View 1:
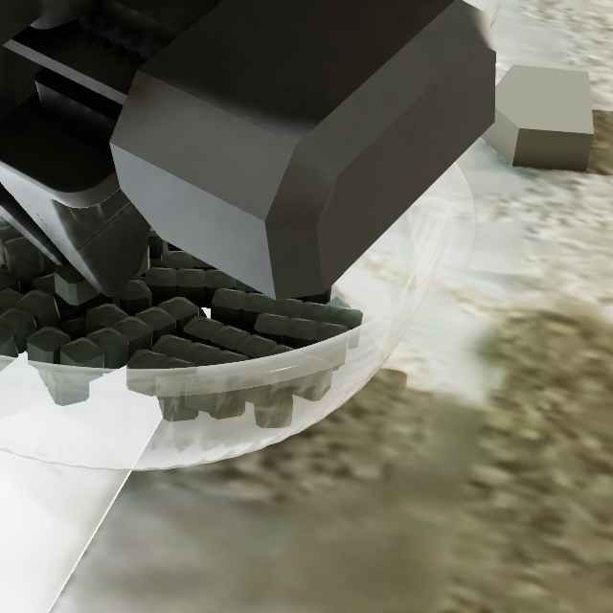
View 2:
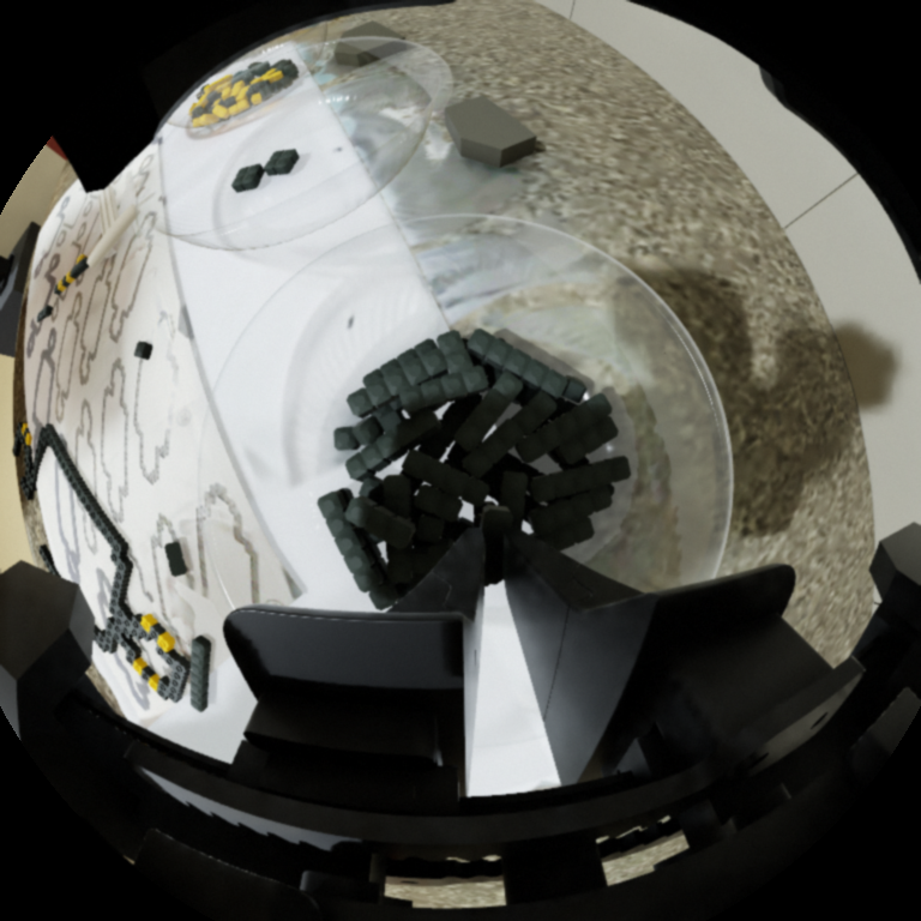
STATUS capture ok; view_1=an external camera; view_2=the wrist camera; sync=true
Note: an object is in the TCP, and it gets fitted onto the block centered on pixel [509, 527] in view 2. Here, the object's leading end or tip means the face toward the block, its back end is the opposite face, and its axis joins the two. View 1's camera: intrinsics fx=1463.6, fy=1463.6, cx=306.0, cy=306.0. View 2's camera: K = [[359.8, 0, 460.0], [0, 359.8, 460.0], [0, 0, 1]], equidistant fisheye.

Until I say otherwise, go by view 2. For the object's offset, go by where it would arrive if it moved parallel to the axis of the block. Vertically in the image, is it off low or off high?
Low
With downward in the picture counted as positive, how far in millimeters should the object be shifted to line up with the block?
-2 mm
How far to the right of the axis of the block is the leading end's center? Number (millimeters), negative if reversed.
-7
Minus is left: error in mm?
-7 mm
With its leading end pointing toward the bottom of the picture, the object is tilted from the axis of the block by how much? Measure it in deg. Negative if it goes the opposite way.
-6
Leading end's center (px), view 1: [103, 279]
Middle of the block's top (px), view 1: [131, 325]
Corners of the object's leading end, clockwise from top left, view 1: [52, 289], [132, 252], [153, 269], [73, 307]
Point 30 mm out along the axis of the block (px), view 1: [133, 218]
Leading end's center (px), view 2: [490, 541]
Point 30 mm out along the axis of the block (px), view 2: [525, 547]
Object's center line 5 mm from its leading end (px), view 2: [492, 546]
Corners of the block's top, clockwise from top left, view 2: [504, 470], [529, 473], [514, 581], [490, 579]
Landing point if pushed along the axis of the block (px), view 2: [488, 534]
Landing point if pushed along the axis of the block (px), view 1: [103, 316]
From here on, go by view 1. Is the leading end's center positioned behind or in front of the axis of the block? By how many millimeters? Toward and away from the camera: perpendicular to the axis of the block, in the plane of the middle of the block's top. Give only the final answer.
Behind, 3 mm
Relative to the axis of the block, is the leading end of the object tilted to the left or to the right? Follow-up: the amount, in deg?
Right, 3°
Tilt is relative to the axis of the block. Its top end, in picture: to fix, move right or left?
right
